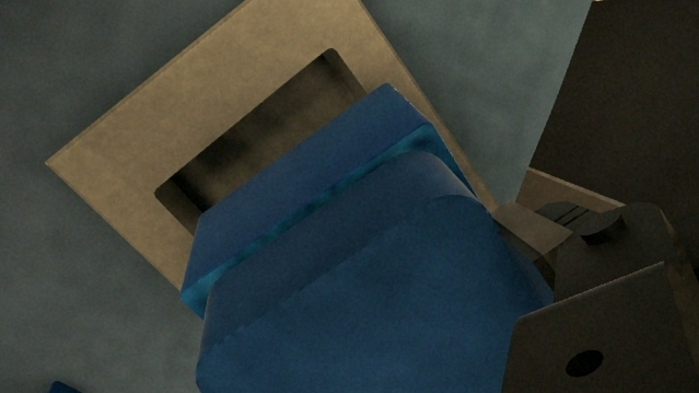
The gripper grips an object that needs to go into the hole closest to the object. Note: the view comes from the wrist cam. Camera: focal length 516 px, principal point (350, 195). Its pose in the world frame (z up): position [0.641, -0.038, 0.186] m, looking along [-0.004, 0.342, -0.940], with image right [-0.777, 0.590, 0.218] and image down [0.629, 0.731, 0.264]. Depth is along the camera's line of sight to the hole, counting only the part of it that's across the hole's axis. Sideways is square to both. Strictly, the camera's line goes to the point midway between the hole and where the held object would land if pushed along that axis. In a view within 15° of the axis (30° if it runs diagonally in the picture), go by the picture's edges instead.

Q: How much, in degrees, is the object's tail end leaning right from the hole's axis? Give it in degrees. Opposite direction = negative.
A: -7
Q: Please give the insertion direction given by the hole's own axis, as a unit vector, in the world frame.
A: [0.00, 0.00, -1.00]
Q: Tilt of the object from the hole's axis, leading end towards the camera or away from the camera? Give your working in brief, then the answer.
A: Leading end at (355, 234)
50 mm back along its center line: (395, 348)
If it were straight, that would be at (412, 317)
The difference has a component of 18.8 px away from the camera
At about 4.18 px/mm, that's 18.8 / 4.18 = 4.5 mm
Its tail end leans asin(4.5 / 50) = 5° that way, so its leading end points towards the camera
So: towards
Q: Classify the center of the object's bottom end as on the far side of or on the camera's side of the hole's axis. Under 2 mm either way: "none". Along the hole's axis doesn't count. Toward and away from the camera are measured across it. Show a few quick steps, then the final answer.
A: Leading end at (355, 234), hole at (313, 204)
Gap along the axis ≈ 7.6 mm
Pushed straight in, it lands at (349, 225)
Its miss has a component of 37.7 px away from the camera
Scale that way ≈ 3.11 px/mm
Offset = 37.7 / 3.11 = 12.1 mm
So: far side
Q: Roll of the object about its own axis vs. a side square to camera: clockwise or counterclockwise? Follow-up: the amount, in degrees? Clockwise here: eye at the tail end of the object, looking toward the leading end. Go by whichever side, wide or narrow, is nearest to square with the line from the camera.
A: counterclockwise, 17°
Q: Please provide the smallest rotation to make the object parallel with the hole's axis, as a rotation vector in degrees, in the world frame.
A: [4, -8, 0]
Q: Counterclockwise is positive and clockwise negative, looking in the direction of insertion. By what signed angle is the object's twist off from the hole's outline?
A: -2°
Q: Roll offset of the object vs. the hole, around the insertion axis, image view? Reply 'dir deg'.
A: cw 2
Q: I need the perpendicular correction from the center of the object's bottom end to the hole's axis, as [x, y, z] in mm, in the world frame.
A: [4.2, -12.8, 0.0]
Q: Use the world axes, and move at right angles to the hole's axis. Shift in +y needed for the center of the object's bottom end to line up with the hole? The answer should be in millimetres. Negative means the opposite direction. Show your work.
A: Move right ≈ -5.9 mm, along [-0.99, 0.13, 0.00]
Move away from the camera ≈ -12.1 mm, along [0.13, 0.99, 0.00]
y: -5.9 × 0.13 + -12.1 × 0.99 = -12.7 mm
So: -12.7
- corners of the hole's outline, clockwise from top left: (149, 192), (332, 45), (454, 214), (297, 341)
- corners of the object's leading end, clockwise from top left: (195, 217), (388, 79), (496, 248), (329, 357)
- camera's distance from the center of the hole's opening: 15.4 cm
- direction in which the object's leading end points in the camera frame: [-0.15, -0.40, 0.90]
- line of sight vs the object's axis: 29°
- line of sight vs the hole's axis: 18°
